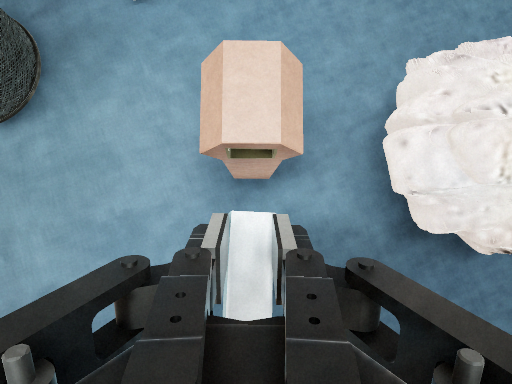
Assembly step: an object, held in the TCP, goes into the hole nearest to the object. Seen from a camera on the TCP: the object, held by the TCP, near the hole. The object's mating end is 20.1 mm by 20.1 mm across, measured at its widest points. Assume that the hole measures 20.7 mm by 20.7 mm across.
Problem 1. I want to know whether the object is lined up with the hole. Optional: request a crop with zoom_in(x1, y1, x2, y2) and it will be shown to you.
zoom_in(110, 140, 350, 380)
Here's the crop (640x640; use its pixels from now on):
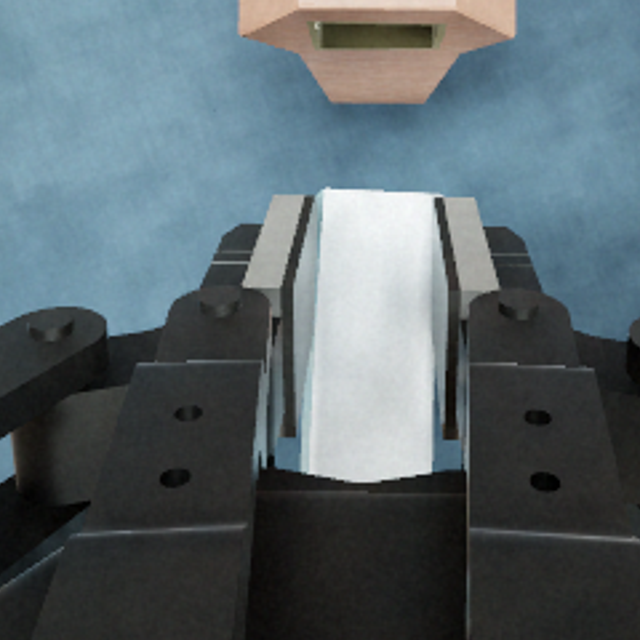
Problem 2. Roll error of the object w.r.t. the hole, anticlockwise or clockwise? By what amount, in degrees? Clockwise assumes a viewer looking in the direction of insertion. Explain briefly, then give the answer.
Across its leading end, its midline runs from [317, 193] to [429, 200]
Matched to the hole, that would run from [316, 196] to [431, 197]
So it's rolled about 11° clockwise
Answer: Clockwise, 11 deg
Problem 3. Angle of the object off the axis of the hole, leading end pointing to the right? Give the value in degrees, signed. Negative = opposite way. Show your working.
Leading end at [374, 197]
30 mm back along its center line: [372, 376]
If it were straight, that would be at [372, 375]
The difference has a component of 0.6 px to the left
At about 6.06 px/mm, that's 0.6 / 6.06 = 0.1 mm
Its rear end leans asin(0.1 / 30) = 0° that way
Answer: 0
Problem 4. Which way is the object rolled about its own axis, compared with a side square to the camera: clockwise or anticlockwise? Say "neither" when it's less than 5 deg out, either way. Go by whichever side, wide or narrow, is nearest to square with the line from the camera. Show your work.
Across its leading end, its midline runs from [317, 193] to [429, 200]
Square to the camera, that would run from [316, 196] to [431, 197]
So it's rolled about 10° clockwise
Answer: Clockwise
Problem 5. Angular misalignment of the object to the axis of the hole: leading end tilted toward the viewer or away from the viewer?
Away
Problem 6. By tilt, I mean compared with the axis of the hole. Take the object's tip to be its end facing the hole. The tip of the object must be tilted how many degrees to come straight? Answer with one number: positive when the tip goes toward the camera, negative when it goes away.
+12°
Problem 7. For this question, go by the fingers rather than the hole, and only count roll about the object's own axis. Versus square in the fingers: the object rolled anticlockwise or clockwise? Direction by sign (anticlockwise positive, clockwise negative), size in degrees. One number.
-11
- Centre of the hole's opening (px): [377, 37]
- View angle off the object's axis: 75 deg
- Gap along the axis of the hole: 27.9 mm
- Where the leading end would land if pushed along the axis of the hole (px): [375, 37]
